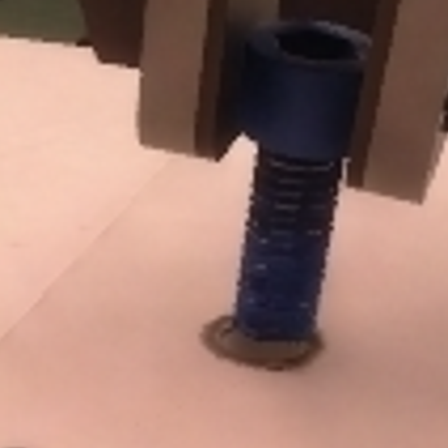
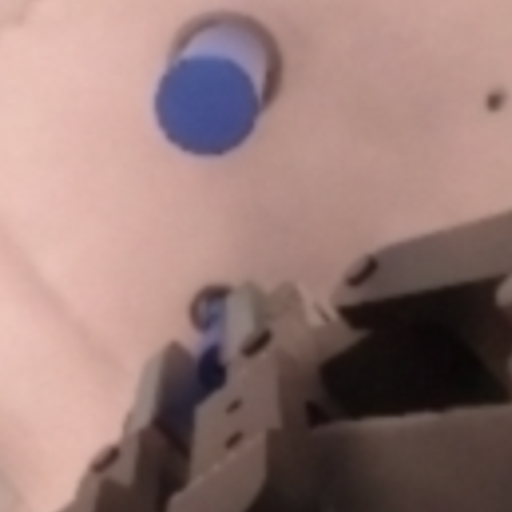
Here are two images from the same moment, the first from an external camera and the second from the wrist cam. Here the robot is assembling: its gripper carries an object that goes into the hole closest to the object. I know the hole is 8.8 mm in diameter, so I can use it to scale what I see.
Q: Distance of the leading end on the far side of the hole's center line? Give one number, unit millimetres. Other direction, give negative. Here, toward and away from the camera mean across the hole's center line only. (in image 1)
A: -0.5

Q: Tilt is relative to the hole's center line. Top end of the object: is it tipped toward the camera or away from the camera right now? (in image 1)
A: toward

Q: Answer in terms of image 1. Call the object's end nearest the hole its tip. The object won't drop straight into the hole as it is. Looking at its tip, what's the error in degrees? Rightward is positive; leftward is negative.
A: -4°

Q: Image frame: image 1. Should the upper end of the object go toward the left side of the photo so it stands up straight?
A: Yes

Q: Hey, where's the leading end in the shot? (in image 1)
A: (273, 325)

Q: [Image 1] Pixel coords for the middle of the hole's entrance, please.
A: (265, 339)

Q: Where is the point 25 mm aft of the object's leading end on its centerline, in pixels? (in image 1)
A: (312, 78)

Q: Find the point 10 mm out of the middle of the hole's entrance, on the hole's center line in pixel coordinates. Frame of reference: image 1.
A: (271, 243)

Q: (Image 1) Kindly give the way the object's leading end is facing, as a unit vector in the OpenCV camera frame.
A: [-0.11, 0.81, 0.58]

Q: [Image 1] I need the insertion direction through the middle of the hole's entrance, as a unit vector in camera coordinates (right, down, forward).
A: [-0.04, 0.86, 0.50]

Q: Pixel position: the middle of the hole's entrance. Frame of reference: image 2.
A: (221, 312)

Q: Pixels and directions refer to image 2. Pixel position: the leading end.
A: (225, 315)

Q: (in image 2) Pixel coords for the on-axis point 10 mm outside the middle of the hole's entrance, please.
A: (218, 331)

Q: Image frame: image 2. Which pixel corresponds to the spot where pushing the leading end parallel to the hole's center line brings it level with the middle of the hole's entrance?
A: (225, 311)

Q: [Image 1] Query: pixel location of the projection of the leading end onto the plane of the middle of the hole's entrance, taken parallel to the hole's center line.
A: (272, 342)
